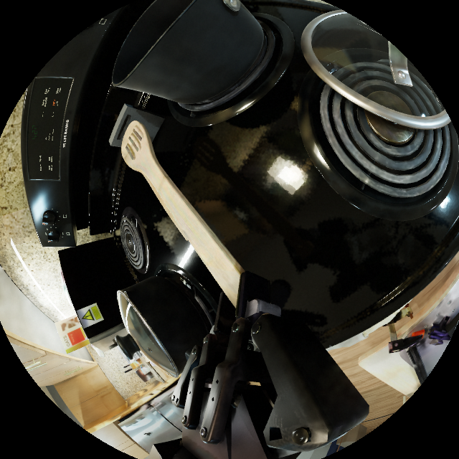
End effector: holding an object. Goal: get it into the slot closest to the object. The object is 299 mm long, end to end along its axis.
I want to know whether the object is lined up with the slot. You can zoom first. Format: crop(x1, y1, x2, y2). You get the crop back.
crop(80, 110, 180, 210)
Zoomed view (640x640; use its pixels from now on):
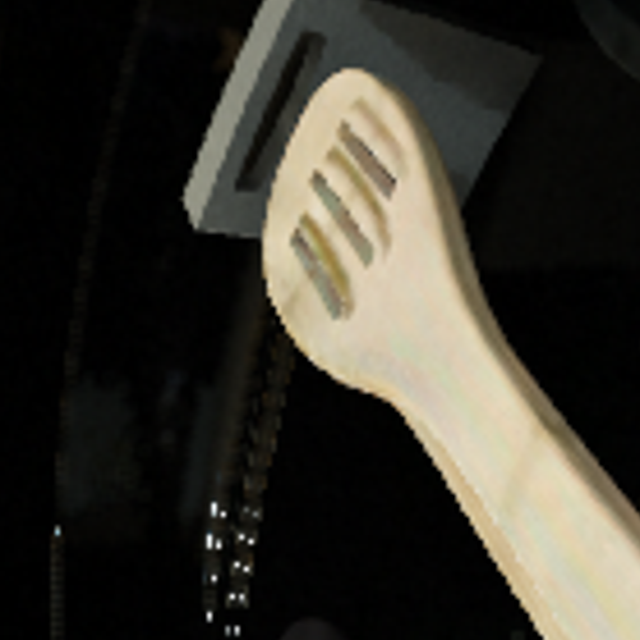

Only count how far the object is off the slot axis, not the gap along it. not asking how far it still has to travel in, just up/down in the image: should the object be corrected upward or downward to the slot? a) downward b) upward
a

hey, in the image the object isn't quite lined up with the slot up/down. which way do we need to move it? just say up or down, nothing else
down

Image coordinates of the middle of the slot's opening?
(281, 113)

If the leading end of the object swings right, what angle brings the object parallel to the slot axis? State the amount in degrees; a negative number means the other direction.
-1

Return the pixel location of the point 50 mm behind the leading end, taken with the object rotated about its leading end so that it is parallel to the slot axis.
(356, 227)

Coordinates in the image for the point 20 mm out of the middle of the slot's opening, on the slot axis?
(298, 140)

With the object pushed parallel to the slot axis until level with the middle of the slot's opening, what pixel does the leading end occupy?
(274, 104)

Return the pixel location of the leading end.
(299, 141)
